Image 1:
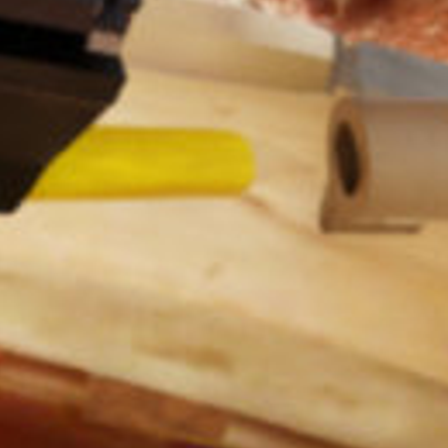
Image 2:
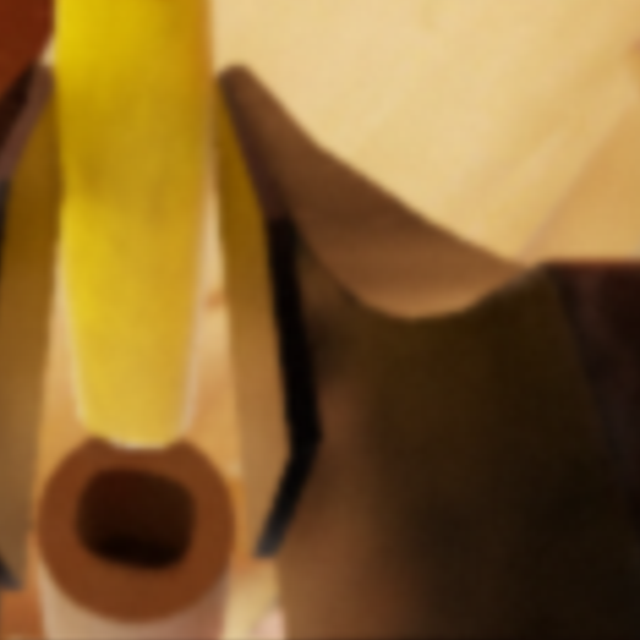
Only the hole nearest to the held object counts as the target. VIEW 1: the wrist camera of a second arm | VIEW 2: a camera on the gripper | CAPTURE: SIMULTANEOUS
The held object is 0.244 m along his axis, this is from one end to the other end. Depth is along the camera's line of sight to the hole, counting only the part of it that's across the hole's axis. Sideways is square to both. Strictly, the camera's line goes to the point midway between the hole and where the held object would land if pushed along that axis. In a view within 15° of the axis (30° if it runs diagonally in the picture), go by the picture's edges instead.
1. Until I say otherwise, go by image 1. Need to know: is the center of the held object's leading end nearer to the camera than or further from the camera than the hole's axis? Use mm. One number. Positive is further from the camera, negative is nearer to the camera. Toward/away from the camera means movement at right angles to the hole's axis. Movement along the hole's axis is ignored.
1.6

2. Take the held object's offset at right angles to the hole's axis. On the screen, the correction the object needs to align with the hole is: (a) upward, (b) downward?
(a) upward

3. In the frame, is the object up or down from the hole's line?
It's down from the line in the frame.

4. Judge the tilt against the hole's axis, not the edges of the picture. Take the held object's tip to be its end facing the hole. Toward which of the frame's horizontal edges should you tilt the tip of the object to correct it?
Toward the top edge

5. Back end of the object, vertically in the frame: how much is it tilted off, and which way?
3°, up
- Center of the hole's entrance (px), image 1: x=347, y=158
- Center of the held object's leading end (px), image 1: x=250, y=164
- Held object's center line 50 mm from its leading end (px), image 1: x=99, y=163
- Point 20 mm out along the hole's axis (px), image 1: x=289, y=158
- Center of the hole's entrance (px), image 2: x=135, y=516
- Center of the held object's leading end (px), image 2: x=135, y=416
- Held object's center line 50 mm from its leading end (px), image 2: x=134, y=258
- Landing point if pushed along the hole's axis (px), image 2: x=135, y=505
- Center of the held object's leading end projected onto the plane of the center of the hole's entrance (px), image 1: x=345, y=163
